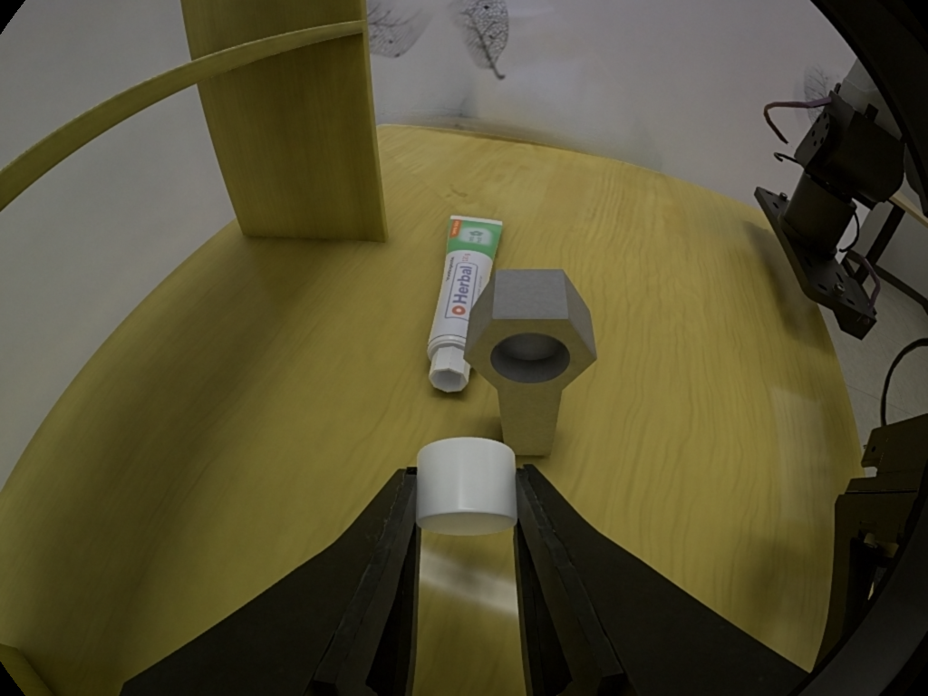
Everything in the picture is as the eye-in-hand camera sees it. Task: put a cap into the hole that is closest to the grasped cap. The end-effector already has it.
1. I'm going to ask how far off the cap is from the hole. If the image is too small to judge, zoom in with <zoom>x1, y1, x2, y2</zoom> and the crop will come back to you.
<zoom>320, 230, 670, 580</zoom>
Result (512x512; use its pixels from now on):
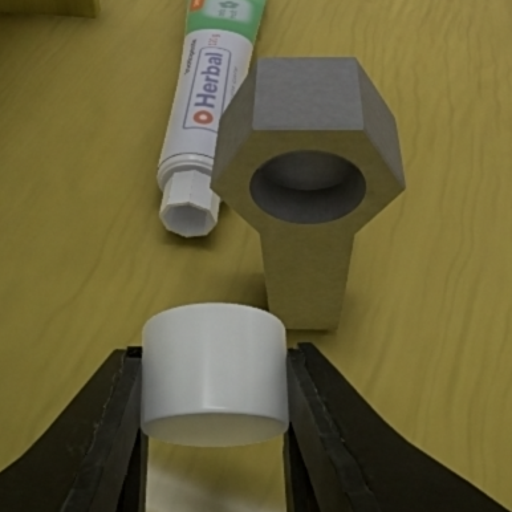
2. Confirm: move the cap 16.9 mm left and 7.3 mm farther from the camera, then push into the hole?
No. That move goes the wrong way. Swing the cap's tail end 6 deg left, pivoting on its leading end. Shift the cap 16.9 mm right and 7.3 mm farther from the camera. Then guide it straight in.
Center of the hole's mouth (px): (307, 190)
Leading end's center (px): (213, 333)
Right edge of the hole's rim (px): (365, 193)
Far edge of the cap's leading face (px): (216, 359)
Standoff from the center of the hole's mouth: 39.9 mm
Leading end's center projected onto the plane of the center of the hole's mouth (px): (233, 165)
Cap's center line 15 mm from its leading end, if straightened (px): (204, 413)
